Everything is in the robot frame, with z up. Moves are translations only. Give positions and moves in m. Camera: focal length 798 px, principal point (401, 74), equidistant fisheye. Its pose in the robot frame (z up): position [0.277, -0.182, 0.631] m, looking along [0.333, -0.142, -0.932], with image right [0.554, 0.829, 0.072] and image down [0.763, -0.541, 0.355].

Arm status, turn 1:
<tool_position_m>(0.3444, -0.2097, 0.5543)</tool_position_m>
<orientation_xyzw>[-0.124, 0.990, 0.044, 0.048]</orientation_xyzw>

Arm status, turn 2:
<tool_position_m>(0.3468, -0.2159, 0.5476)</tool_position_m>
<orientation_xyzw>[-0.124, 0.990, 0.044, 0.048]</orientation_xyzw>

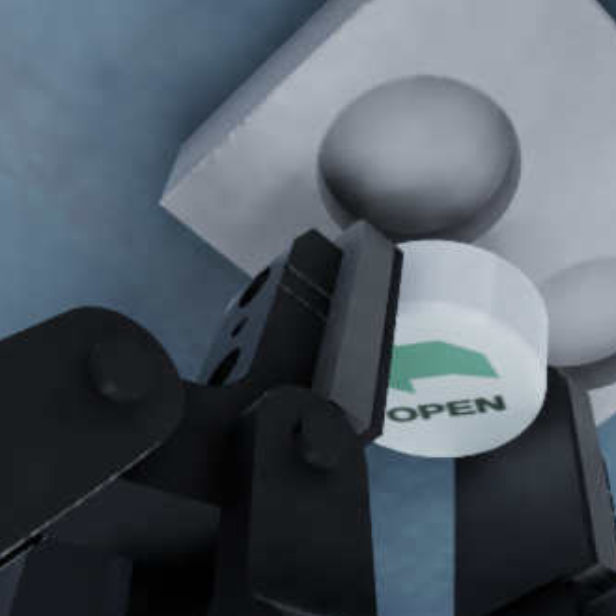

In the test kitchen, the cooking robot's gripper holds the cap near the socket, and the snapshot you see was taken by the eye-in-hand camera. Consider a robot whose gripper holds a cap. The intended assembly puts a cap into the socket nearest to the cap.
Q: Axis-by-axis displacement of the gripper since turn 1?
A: (0.0024, -0.0062, -0.0067)

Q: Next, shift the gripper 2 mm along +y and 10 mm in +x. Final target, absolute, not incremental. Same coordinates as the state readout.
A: (0.3568, -0.2139, 0.5476)
